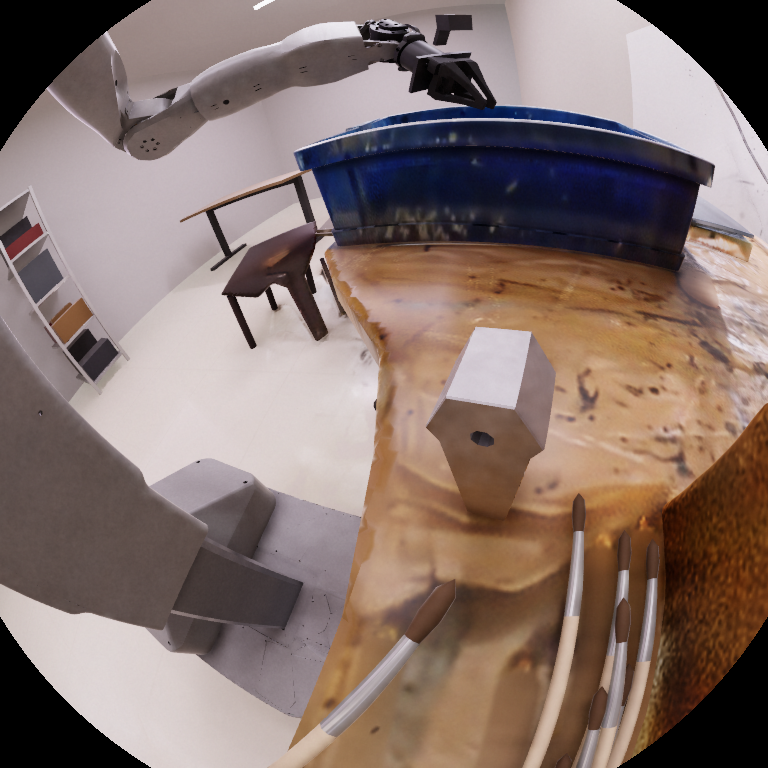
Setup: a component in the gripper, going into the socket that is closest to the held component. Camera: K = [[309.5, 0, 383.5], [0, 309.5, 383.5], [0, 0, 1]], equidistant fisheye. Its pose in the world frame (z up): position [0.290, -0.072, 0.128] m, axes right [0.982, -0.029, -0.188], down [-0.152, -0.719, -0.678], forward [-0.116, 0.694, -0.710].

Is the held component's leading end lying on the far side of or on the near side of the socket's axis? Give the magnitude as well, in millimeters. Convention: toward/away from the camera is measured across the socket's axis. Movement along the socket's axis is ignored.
Far side, 8.5 mm

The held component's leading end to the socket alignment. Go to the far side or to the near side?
Near side

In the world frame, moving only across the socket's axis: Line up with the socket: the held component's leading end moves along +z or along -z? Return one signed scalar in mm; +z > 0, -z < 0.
8.9

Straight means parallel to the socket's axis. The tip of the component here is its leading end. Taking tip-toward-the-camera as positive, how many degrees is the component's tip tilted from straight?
6.0 degrees

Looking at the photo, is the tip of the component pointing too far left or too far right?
It's pointing too far right.

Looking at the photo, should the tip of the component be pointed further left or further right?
It should be pointed further left.

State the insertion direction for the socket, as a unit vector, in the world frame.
[0.48, 0.88, 0.00]

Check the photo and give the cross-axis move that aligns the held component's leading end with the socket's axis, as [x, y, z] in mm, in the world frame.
[-5.0, 2.7, 8.9]

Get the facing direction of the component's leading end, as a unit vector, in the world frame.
[0.62, 0.78, 0.09]

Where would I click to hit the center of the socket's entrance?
[482, 439]

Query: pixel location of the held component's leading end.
[455, 578]

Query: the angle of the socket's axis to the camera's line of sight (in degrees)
57.8°

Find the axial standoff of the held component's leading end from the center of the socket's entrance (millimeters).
34.6 mm

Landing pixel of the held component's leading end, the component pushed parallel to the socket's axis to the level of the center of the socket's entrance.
[498, 461]

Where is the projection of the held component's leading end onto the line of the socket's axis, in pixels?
[431, 564]
